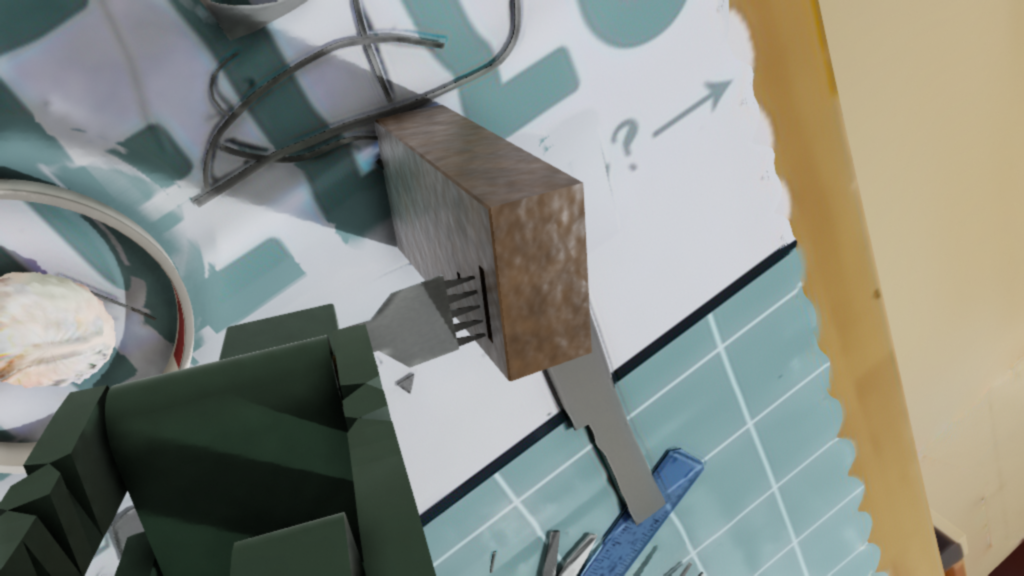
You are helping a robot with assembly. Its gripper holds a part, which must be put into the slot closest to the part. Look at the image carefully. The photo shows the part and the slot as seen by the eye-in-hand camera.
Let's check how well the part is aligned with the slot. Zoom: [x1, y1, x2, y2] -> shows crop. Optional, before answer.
[370, 230, 540, 400]
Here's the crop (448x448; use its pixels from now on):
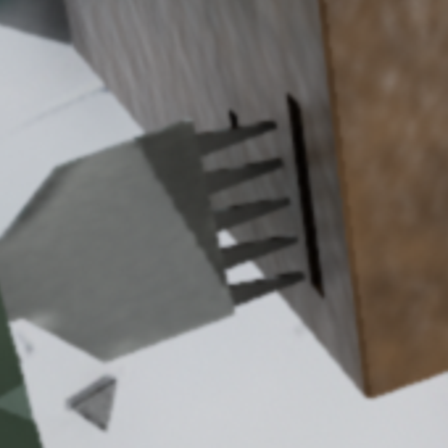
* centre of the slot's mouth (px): (305, 197)
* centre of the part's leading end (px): (291, 198)
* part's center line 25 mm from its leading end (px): (38, 275)
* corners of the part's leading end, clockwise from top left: (270, 118), (275, 119), (312, 278), (307, 276)
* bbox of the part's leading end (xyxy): [270, 118, 312, 278]
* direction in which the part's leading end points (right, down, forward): [0.90, -0.27, 0.35]
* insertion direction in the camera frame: [0.90, -0.28, 0.33]
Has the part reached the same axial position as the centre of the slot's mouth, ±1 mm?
yes
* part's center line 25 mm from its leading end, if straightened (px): (38, 277)
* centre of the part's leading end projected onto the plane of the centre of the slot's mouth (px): (295, 197)
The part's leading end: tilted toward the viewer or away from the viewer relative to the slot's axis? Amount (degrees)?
away, 1 degree
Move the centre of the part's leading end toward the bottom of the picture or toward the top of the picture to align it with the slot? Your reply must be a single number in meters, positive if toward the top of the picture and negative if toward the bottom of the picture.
-0.0003
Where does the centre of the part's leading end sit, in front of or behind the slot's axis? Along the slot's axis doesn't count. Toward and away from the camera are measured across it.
behind
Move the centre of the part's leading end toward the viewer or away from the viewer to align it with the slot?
toward
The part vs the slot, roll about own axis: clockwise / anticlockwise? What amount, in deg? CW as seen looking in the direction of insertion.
anticlockwise, 18 degrees
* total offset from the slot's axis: 0.0031 m
